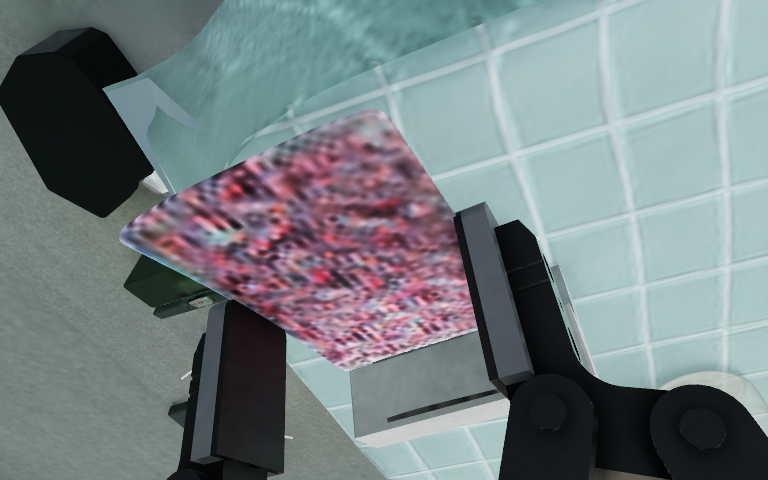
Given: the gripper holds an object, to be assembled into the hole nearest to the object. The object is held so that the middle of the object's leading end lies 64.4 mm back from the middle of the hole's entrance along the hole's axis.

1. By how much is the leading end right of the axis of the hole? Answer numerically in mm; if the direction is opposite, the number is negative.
+17
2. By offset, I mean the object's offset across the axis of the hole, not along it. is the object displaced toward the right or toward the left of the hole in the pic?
toward the right
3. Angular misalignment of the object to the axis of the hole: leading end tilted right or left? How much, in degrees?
0 deg
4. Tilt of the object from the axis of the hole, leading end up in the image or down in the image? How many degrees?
Down, 1 deg
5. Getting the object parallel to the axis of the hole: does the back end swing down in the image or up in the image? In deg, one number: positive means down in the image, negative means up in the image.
+1
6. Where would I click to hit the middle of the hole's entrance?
(451, 402)
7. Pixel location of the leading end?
(429, 344)
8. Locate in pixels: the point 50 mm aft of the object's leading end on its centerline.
(343, 267)
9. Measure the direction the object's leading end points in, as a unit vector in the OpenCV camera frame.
[0.45, 0.49, 0.74]
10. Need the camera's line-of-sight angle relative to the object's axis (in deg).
31 deg
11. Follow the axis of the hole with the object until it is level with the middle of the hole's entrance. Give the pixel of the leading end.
(492, 399)
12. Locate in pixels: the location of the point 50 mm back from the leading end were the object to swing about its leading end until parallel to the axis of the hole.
(344, 269)
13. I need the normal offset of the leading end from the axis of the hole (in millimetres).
17 mm
